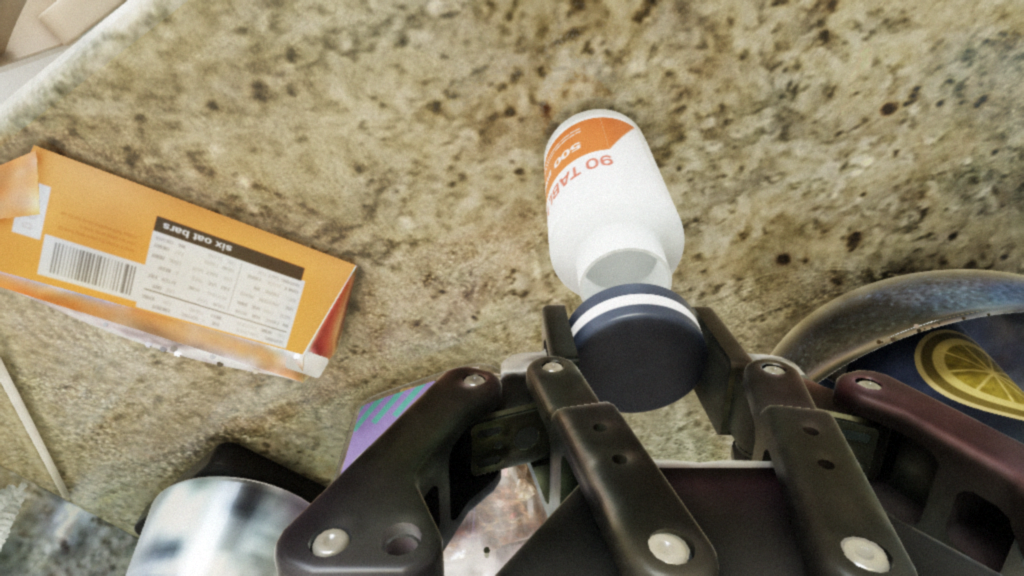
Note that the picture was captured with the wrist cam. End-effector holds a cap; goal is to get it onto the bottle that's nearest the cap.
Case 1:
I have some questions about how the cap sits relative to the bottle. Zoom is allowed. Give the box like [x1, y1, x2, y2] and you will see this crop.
[500, 180, 710, 390]
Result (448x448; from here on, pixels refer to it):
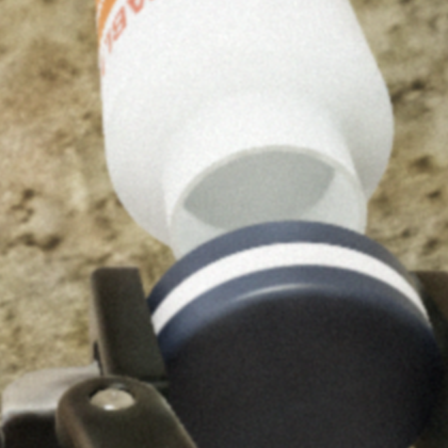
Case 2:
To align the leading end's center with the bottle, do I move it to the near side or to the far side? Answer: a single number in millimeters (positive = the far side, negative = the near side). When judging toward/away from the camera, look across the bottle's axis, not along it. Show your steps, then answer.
Leading end at [276, 330], bottle at [267, 226]
Gap along the axis ≈ 26.8 mm
Pushed straight on, it lands at [251, 216]
Its miss has a component of 13.3 px to the near side
Scale that way ≈ 4.86 px/mm
Offset = 13.3 / 4.86 = 2.7 mm
Answer: 2.7
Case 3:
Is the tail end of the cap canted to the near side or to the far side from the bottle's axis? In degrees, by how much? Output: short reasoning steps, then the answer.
If it were straight, the cap would be seen about 44° from end-on
It's seen about 43° from end-on
Its tail end leans 44 - 43 = 1° to the near side, so its leading end points to the far side
Answer: near side, 1°
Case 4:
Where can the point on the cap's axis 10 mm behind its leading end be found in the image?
[288, 379]
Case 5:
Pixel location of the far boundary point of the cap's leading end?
[298, 423]
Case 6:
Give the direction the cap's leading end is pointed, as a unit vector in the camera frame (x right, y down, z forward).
[0.02, -0.60, 0.80]
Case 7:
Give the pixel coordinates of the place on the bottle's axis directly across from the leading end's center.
[294, 340]
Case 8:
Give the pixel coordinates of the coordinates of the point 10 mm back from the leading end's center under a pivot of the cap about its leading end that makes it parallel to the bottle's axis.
[287, 380]
